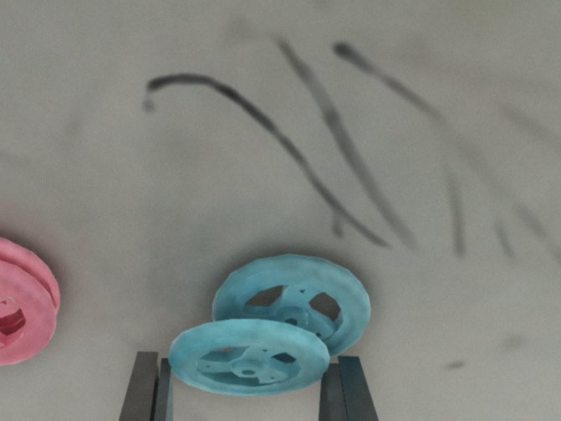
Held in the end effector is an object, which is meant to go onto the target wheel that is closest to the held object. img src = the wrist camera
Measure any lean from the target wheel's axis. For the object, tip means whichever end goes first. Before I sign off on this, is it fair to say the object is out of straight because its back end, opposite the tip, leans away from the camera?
Yes
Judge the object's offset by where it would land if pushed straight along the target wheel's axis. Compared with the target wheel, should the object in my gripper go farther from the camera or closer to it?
It should go closer to the camera.
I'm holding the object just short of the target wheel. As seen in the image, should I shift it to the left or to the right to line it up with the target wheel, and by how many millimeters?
To the right, 8.1 mm
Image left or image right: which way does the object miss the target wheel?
Image left
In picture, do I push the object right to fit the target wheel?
Yes
